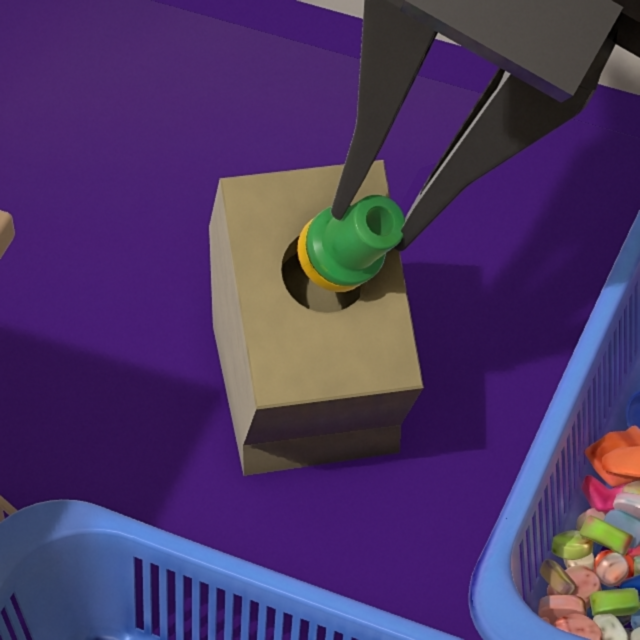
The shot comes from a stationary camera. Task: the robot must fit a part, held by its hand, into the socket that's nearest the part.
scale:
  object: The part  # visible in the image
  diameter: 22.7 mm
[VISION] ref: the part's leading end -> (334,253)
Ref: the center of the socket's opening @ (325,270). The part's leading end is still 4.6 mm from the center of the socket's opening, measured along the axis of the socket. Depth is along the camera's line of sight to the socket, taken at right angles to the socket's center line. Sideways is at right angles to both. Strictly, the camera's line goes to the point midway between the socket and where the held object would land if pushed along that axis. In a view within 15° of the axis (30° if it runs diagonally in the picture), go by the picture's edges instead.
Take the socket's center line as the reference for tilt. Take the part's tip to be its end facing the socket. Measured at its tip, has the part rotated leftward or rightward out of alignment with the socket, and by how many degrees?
Leftward, 15°

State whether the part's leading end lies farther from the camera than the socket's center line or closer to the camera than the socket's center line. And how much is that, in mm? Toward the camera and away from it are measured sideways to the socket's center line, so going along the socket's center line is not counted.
4.0 mm farther
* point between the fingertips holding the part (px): (369,226)
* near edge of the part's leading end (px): (321,288)
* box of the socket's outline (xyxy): [281, 228, 369, 312]
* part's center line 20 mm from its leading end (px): (363,232)
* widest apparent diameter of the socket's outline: 88 px
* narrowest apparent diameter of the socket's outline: 83 px
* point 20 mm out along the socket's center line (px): (333,248)
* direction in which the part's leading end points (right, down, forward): [-0.39, 0.25, 0.89]
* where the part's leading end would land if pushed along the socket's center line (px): (332,258)
